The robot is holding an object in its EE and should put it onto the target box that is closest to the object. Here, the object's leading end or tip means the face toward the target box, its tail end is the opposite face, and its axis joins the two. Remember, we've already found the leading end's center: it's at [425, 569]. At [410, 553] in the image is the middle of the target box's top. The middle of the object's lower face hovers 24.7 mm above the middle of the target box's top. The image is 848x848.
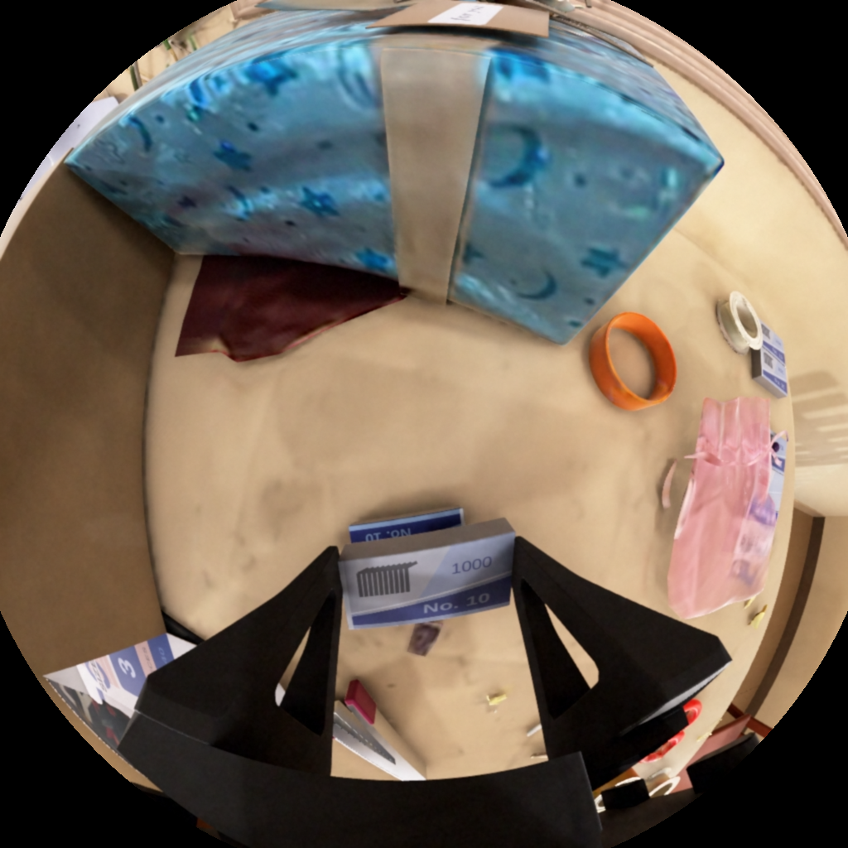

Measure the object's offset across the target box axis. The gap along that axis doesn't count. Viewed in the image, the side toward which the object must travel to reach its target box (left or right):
Left
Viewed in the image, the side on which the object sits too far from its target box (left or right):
Right
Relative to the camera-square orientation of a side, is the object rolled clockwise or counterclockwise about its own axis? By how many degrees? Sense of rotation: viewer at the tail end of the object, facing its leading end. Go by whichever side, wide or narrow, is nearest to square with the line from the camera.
Counterclockwise, 5°
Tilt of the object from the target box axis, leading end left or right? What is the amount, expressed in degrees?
Left, 1°
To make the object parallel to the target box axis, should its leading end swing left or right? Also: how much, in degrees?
Right, 1°
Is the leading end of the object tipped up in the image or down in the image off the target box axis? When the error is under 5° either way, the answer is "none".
Up
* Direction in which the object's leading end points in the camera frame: [-0.05, -0.12, 0.99]
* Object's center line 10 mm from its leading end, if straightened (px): [425, 577]
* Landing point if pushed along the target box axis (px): [423, 553]
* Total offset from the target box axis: 5.9 mm
